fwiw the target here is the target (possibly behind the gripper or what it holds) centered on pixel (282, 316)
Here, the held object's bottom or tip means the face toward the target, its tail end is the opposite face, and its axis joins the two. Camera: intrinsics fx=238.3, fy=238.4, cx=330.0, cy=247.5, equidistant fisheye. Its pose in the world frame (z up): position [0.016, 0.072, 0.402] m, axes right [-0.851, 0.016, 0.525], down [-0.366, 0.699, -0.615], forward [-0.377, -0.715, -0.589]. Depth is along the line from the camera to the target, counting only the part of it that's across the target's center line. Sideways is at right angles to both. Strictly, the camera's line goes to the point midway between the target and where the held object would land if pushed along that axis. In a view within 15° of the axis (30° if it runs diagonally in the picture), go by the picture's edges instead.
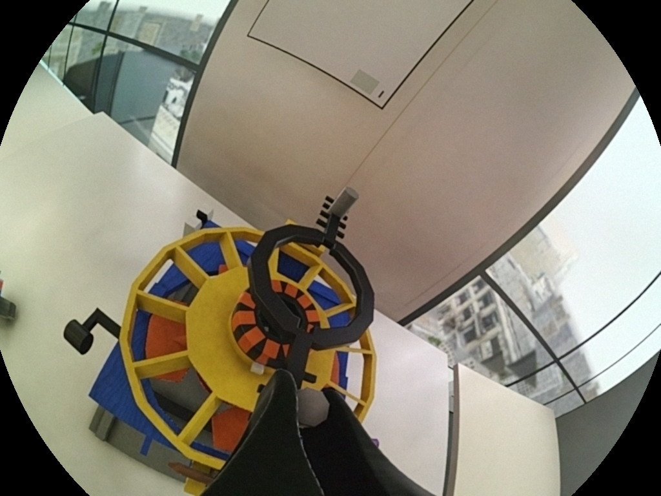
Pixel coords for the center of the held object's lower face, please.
(313, 284)
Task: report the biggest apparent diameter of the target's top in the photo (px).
89
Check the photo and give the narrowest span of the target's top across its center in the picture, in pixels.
73
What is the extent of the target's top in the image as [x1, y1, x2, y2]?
[239, 279, 321, 360]
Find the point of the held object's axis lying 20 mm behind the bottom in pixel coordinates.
(330, 266)
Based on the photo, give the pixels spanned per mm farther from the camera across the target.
1.2
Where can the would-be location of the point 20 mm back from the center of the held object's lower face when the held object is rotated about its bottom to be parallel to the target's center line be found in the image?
(330, 266)
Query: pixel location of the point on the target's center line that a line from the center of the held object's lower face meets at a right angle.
(301, 296)
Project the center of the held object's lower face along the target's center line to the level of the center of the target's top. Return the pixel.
(294, 305)
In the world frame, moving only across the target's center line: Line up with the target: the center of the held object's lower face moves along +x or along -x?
+x
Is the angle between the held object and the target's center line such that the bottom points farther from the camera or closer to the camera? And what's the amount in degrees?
0°
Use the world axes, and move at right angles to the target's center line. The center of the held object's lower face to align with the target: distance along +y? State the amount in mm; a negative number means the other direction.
12.1
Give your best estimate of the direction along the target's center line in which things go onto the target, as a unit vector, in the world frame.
[0.00, 0.00, -1.00]
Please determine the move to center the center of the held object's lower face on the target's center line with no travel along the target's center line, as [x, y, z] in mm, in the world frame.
[7.9, 12.1, 0.0]
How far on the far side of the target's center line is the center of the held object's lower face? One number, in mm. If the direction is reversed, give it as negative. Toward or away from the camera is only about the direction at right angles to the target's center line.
14.4
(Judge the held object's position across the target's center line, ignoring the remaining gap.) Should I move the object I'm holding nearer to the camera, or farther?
I should move it nearer.
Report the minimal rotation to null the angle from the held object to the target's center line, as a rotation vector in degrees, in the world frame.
[0, 0, 0]
